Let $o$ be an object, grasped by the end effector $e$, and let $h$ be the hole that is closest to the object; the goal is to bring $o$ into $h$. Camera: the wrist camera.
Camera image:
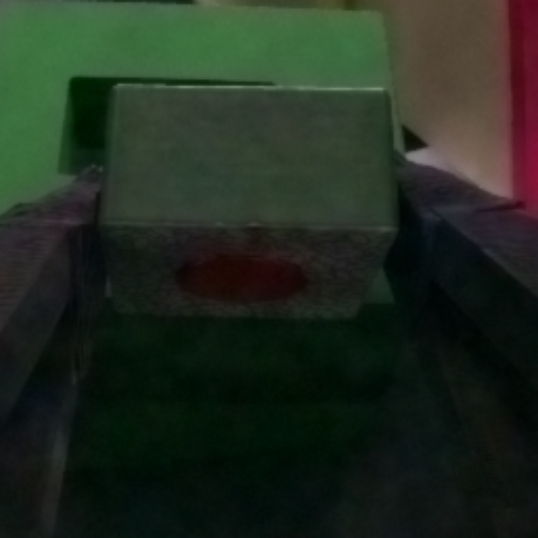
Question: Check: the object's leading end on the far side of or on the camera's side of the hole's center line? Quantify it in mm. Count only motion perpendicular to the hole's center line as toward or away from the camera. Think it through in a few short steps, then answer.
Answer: Leading end at (236, 254), hole at (172, 127)
Gap along the axis ≈ 3.0 mm
Pushed straight in, it lands at (235, 263)
Its miss has a component of 131.8 px towards the camera
Scale that way ≈ 4.9 px/mm
Offset = 131.8 / 4.9 = 26.9 mm
Final answer: camera's side, 26.9 mm
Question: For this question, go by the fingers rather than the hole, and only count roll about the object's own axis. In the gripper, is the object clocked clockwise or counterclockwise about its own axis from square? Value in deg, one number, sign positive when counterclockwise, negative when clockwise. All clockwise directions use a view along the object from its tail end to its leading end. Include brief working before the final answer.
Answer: Across its leading end, its midline runs from (118, 250) to (353, 255)
Square in the fingers, that would run from (118, 255) to (353, 251)
So it's rolled about 2° clockwise
Final answer: -2
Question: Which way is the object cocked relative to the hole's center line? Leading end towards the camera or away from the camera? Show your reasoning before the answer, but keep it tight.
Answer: Leading end at (236, 254)
30 mm back along its center line: (243, 175)
If it were straight, that would be at (250, 139)
The difference has a component of 34.0 px towards the camera
At about 6.08 px/mm, that's 34.0 / 6.08 = 5.6 mm
Its tail end leans asin(5.6 / 30) = 11° that way, so its leading end points away from the camera
Final answer: away
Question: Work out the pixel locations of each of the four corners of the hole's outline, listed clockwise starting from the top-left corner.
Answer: (69, 74), (279, 82), (283, 184), (56, 176)
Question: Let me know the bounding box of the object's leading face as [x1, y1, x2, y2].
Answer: [114, 189, 355, 320]
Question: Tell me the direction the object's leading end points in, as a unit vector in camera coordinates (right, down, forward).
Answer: [-0.01, 0.51, 0.86]
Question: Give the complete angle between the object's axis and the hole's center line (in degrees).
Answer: 11 deg
